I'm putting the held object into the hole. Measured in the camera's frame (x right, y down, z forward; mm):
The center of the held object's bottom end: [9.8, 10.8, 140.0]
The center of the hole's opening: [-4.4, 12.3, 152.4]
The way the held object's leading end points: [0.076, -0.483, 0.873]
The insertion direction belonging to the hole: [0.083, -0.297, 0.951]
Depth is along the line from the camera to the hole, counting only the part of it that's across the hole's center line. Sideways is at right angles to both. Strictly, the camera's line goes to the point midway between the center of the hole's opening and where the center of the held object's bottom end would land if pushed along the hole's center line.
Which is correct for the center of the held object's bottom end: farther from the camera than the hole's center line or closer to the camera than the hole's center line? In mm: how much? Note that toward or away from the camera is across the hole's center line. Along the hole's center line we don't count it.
7.4 mm closer

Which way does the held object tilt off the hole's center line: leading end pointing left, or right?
Left

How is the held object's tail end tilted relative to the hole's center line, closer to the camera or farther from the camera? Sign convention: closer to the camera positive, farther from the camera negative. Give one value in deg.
-11

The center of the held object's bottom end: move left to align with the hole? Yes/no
Yes
